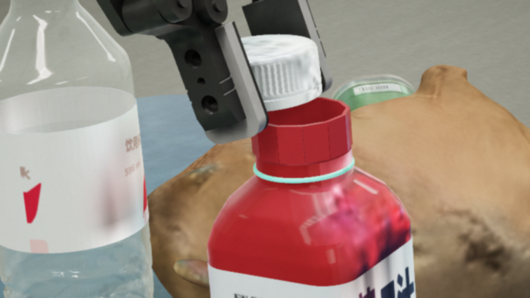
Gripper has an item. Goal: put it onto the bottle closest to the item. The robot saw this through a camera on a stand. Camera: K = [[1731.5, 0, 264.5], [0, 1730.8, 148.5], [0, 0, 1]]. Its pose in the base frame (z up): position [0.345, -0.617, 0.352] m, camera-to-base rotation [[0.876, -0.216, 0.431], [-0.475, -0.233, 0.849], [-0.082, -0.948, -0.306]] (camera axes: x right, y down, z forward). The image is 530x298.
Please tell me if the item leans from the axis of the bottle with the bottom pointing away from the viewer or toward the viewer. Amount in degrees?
toward, 0.5°
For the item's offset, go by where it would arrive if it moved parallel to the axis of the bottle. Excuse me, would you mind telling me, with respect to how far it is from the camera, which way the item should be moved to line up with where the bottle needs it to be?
Nearer the camera
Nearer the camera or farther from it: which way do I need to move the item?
Nearer the camera.
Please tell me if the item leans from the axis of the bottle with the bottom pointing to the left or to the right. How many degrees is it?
right, 1.1°
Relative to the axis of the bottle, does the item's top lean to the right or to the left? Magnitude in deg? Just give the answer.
left, 1.1°
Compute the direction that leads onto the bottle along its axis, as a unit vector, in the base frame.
[0.00, 0.00, -1.00]
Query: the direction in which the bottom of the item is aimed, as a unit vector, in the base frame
[0.01, -0.02, -1.00]
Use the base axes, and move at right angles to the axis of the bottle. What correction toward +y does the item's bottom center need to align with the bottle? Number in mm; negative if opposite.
-9.1
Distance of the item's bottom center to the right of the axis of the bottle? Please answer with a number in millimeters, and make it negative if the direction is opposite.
-11.7
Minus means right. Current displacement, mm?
11.7 mm
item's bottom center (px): [264, 95]
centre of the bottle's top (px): [299, 111]
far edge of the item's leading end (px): [263, 80]
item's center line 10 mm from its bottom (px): [261, 67]
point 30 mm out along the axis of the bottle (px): [292, 26]
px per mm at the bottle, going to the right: 2.9
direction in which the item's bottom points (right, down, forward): [0.10, 0.95, 0.30]
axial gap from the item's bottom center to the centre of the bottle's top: 5.6 mm
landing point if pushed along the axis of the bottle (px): [265, 111]
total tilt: 1.2°
